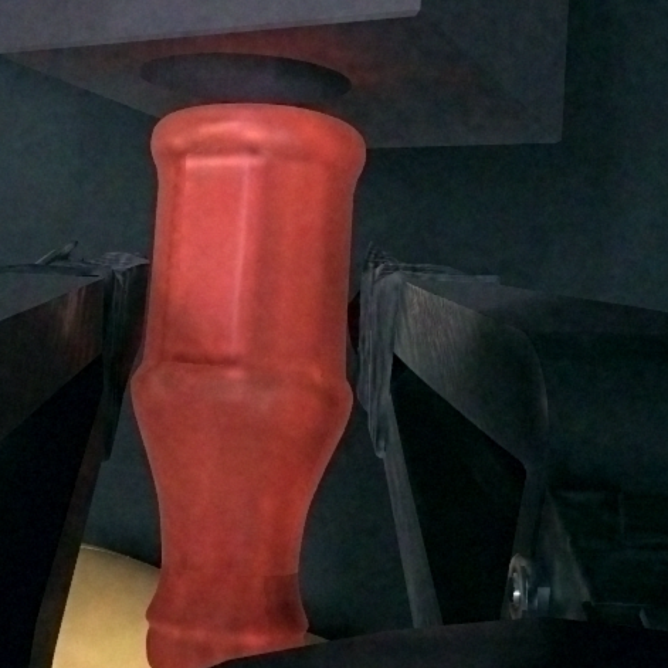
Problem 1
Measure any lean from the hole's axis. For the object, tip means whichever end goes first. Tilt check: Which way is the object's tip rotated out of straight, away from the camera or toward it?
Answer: The tip is rotated 6° away from the camera.
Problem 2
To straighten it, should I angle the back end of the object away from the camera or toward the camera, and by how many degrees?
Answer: Away from the camera, 6 degrees
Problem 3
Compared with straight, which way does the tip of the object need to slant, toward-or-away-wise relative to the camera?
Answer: Toward the camera
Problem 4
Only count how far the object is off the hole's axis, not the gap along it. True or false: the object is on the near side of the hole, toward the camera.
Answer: True
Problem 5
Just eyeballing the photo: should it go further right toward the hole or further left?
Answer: It should go further left.
